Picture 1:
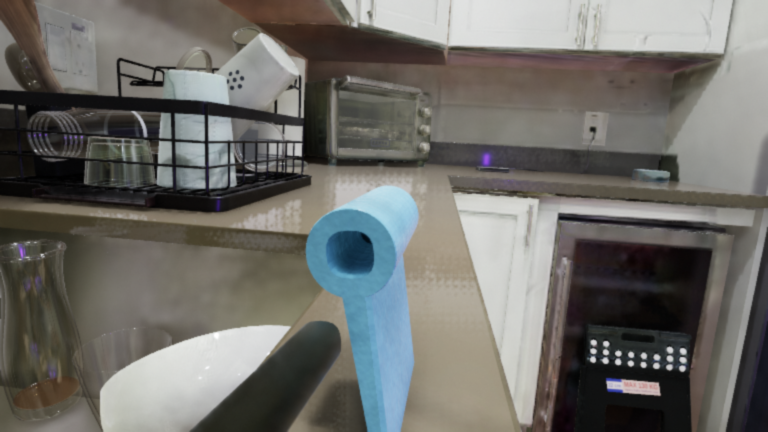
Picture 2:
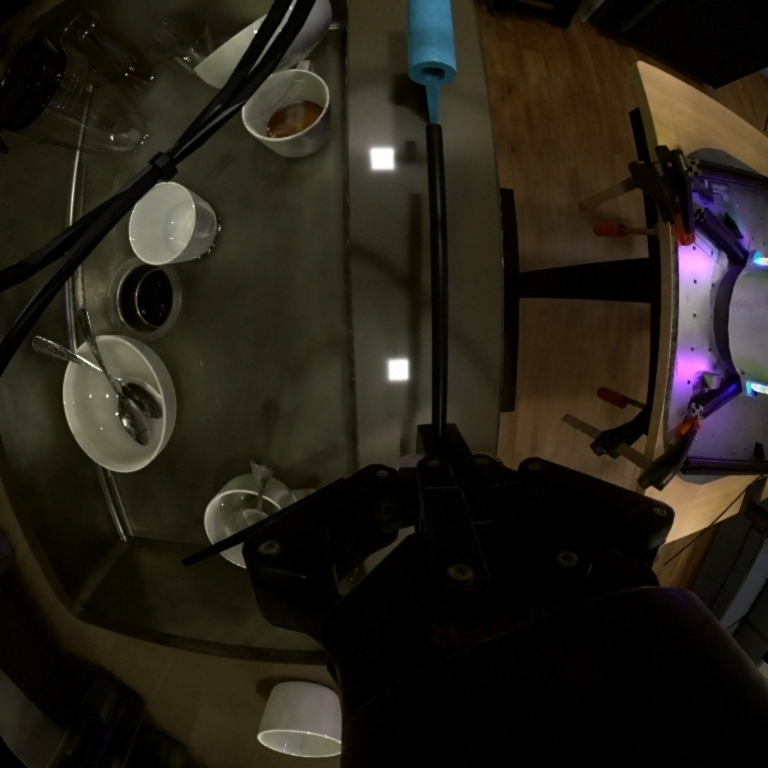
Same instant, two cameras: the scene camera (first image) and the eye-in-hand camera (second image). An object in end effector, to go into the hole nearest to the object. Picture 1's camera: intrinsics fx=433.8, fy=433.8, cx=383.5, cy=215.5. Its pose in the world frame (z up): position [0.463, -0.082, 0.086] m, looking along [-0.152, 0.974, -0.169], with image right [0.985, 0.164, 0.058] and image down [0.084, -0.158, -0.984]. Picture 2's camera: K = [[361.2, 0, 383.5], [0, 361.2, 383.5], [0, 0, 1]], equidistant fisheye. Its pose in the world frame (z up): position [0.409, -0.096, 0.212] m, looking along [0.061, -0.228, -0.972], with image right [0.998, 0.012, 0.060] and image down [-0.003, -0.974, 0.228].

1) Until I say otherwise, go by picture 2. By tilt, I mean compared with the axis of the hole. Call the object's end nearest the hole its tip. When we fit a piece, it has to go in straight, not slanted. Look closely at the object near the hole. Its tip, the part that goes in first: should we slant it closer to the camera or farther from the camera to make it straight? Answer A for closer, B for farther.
A
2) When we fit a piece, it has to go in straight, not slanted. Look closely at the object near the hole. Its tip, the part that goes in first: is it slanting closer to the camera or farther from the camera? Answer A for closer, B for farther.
B
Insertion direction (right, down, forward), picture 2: [0.01, -0.97, -0.23]
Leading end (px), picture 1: (322, 339)
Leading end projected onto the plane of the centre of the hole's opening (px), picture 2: (432, 84)
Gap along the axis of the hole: 26.2 mm
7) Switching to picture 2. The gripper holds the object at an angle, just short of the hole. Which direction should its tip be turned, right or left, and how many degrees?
Right, 2 degrees
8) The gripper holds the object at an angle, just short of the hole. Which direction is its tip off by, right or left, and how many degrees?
Left, 2 degrees
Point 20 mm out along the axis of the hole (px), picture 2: (433, 106)
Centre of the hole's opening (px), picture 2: (432, 74)
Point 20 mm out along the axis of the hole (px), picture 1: (325, 279)
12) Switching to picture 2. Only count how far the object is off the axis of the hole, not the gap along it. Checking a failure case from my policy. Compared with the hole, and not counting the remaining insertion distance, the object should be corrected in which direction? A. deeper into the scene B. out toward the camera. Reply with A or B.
B
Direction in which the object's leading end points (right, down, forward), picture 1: [0.15, -0.05, 0.99]
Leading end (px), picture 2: (433, 126)
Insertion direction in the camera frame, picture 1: [0.16, -0.16, 0.97]
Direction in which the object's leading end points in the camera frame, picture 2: [-0.01, -0.99, -0.12]
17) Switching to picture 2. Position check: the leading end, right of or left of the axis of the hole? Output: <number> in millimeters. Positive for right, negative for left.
-0.2
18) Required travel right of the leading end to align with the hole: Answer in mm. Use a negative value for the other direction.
0.2
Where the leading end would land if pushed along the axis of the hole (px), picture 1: (354, 293)
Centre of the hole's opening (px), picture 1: (349, 254)
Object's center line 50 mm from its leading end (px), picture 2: (438, 218)
